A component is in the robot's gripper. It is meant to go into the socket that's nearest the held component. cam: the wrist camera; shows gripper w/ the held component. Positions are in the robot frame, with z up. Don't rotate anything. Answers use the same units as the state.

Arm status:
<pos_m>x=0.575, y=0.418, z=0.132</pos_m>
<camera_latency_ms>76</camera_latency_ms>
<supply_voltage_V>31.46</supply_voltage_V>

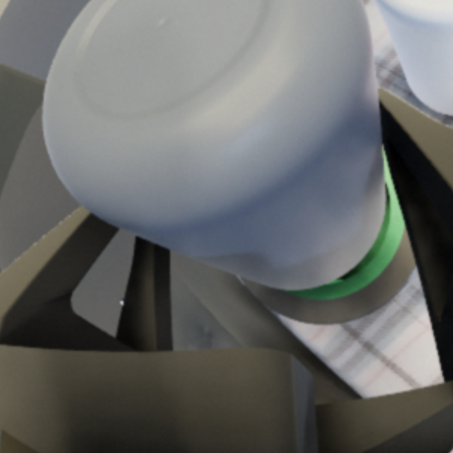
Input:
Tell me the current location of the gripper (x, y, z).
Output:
x=0.575, y=0.418, z=0.132
